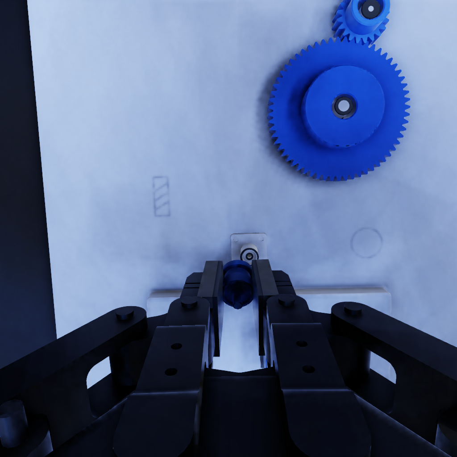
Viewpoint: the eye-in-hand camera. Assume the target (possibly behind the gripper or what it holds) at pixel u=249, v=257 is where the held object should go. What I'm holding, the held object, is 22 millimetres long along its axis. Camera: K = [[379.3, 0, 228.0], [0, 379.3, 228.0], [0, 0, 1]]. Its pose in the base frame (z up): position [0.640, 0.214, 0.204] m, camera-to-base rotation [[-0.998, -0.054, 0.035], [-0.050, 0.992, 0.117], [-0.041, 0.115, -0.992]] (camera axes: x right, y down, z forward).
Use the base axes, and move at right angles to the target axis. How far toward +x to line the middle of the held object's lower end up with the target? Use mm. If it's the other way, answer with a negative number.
-5.0

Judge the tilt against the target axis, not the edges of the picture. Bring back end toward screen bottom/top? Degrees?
Toward screen top, 20°

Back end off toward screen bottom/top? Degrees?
Toward screen bottom, 20°

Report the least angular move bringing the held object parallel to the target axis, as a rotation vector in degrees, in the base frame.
[20, 2, 0]

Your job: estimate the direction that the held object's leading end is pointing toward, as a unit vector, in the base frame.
[0.04, -0.35, -0.94]

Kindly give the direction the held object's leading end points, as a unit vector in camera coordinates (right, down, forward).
[0.02, -0.45, 0.89]

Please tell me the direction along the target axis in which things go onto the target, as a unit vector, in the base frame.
[0.00, 0.00, -1.00]

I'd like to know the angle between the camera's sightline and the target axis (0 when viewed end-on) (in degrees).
11

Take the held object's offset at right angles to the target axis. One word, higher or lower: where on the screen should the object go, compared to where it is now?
higher

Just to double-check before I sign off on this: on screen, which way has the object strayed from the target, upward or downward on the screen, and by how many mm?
Downward, 6.2 mm

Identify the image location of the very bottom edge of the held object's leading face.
(237, 287)

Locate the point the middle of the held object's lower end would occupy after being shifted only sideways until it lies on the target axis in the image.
(249, 259)

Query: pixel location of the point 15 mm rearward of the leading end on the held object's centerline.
(237, 294)

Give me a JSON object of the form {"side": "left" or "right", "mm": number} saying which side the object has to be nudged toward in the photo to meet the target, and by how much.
{"side": "right", "mm": 5.4}

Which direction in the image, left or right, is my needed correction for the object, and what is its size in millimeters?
Right, 5.4 mm

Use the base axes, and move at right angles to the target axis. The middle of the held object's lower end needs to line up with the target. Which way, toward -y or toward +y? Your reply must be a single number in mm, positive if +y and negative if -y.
-6.4

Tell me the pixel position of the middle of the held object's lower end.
(237, 273)

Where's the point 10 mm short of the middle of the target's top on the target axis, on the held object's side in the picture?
(249, 261)

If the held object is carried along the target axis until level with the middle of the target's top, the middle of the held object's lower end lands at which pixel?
(237, 270)

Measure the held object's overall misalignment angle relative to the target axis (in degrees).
20
